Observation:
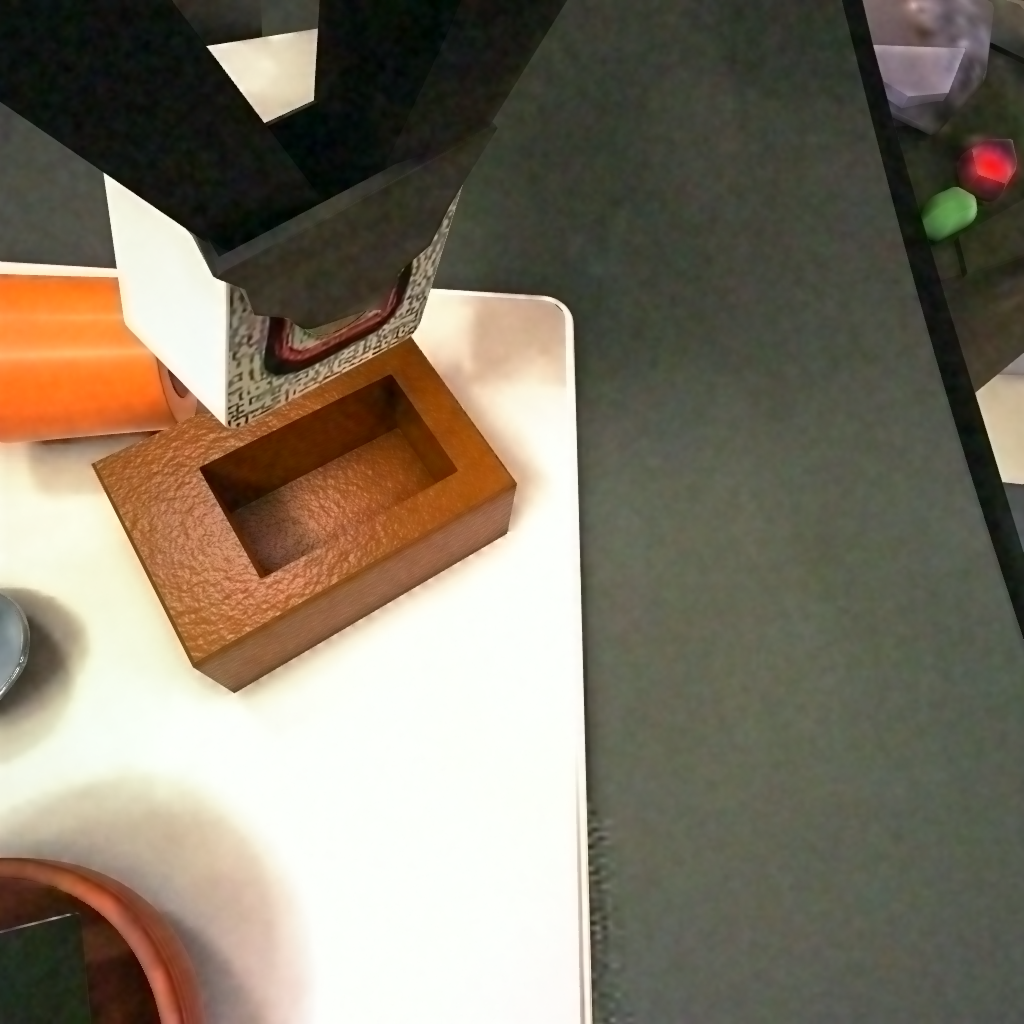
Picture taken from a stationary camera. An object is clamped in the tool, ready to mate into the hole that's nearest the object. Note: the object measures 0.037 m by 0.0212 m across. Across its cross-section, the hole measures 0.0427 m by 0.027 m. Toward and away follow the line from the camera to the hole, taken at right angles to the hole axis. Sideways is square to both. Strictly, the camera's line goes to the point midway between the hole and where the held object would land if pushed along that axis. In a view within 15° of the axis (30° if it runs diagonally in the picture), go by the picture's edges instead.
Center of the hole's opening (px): [330, 469]
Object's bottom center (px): [283, 334]
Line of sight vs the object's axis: 44°
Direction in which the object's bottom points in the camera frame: [-0.32, 0.52, 0.79]
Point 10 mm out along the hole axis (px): [322, 444]
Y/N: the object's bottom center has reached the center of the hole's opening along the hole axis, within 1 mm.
No
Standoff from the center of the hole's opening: 37.9 mm
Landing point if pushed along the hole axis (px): [323, 453]
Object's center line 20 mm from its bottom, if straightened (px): [250, 235]
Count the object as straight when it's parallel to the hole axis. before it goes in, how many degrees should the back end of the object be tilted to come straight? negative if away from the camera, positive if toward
+3°
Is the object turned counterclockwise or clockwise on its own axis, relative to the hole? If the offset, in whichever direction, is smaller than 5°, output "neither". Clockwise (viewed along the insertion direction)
Counterclockwise
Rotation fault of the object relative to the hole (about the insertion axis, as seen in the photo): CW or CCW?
CCW
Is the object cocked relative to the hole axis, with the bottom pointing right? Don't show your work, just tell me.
No
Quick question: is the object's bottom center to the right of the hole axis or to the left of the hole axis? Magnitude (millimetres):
0.3 mm left
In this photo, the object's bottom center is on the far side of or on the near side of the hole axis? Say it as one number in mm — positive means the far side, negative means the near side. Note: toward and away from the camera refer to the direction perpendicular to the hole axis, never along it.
3.8
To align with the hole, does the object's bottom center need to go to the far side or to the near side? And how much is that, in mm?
3.8 mm to the near side
